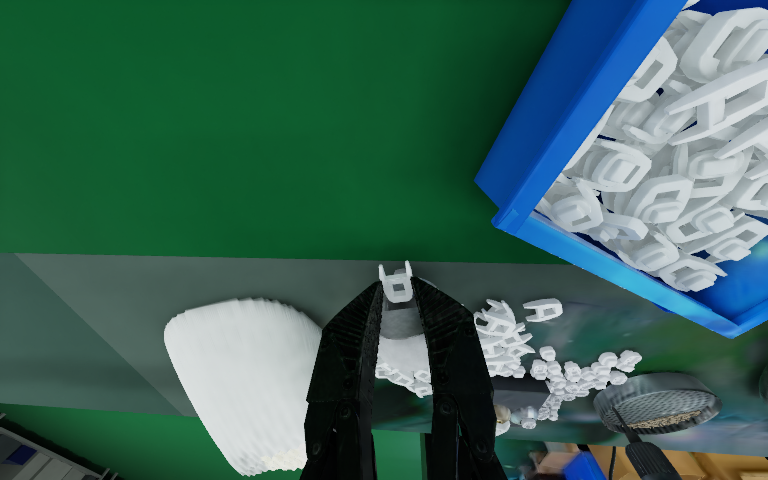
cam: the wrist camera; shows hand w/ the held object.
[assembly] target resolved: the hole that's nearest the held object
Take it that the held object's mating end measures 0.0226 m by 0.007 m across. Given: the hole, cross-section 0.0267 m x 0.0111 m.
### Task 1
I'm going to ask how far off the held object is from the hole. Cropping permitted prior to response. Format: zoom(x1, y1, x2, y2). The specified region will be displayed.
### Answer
zoom(360, 240, 460, 340)
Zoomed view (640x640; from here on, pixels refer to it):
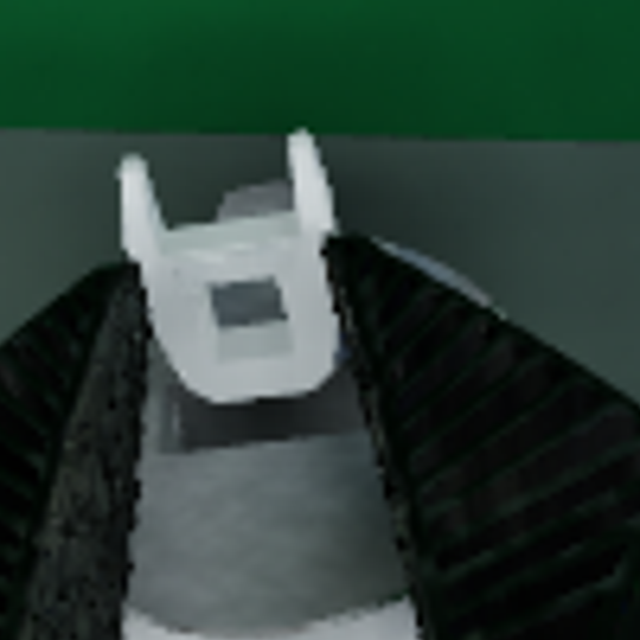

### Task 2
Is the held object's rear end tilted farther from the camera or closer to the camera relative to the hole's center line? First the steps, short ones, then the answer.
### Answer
If it were straight, the held object would be seen about 45° from end-on
It's seen about 54° from end-on
Its rear end leans 54 - 45 = 9° farther from the camera, so its leading end points closer to the camera
Answer: farther

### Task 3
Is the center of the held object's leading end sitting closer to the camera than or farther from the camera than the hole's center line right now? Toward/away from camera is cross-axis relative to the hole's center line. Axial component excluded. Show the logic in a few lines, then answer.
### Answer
Leading end at (264, 381), hole at (270, 405)
Gap along the axis ≈ 2.3 mm
Pushed straight in, it lands at (268, 395)
Its miss has a component of 9.9 px farther from the camera
Scale that way ≈ 6.37 px/mm
Offset = 9.9 / 6.37 = 1.6 mm
Answer: farther
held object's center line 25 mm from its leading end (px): (222, 196)
